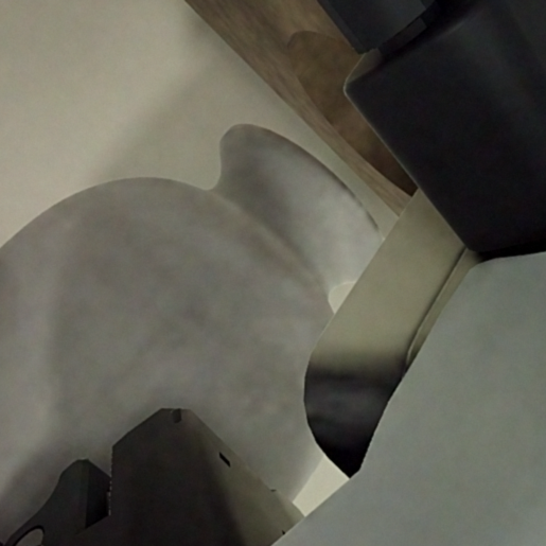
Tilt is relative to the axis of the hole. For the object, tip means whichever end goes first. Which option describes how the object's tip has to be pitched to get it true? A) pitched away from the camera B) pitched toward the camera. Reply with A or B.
B
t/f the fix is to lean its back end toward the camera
false
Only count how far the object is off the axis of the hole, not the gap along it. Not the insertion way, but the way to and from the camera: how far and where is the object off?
8 mm too close to the camera
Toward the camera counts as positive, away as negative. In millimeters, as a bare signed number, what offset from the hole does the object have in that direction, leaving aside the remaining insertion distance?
8
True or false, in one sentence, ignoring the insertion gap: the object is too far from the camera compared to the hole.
False, it is not too far from the camera.
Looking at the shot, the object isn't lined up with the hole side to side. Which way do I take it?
Right
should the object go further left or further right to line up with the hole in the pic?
further right
